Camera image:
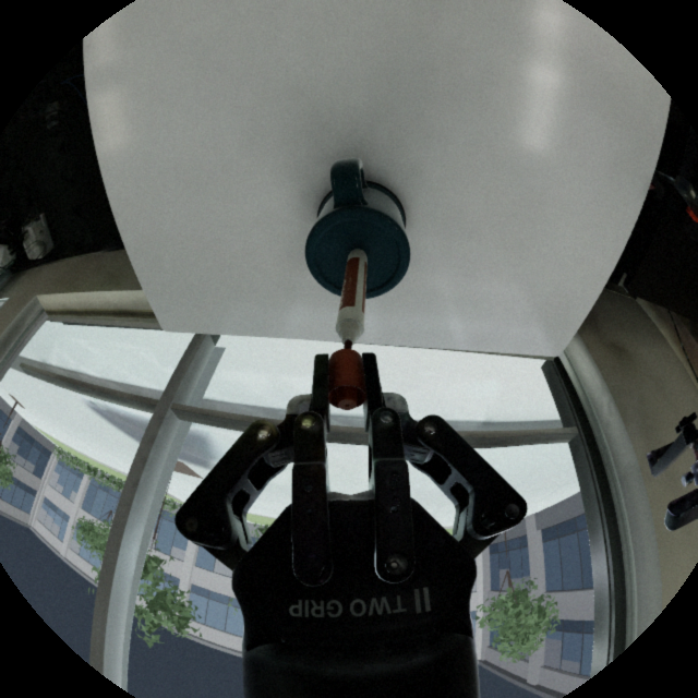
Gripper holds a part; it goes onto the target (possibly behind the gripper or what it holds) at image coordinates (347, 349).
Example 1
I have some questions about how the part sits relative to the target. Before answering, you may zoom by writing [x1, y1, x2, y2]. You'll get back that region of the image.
[310, 300, 420, 410]
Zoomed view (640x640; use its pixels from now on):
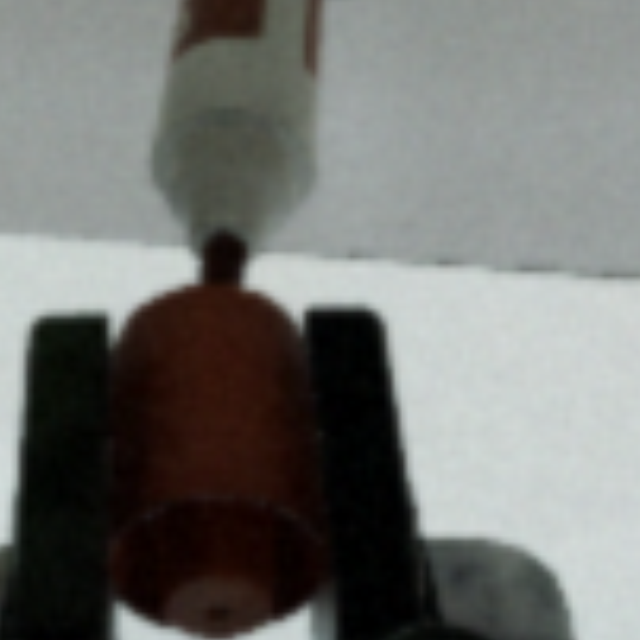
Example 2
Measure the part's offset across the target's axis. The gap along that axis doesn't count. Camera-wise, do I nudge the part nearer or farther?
farther
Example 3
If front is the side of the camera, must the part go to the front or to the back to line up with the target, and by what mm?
To the back, 1.5 mm.
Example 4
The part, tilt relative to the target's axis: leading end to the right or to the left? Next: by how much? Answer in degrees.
left, 6°
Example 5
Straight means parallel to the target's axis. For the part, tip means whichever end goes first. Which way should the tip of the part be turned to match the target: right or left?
Right
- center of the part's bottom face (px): (209, 352)
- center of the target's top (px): (220, 288)
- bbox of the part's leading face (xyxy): [112, 280, 305, 419]
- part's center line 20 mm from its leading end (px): (214, 515)
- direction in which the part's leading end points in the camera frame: [-0.03, -0.67, 0.74]
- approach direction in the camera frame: [0.08, -0.73, 0.68]
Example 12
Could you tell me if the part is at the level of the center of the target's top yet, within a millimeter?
no
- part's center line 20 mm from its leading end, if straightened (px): (190, 526)
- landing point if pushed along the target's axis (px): (217, 277)
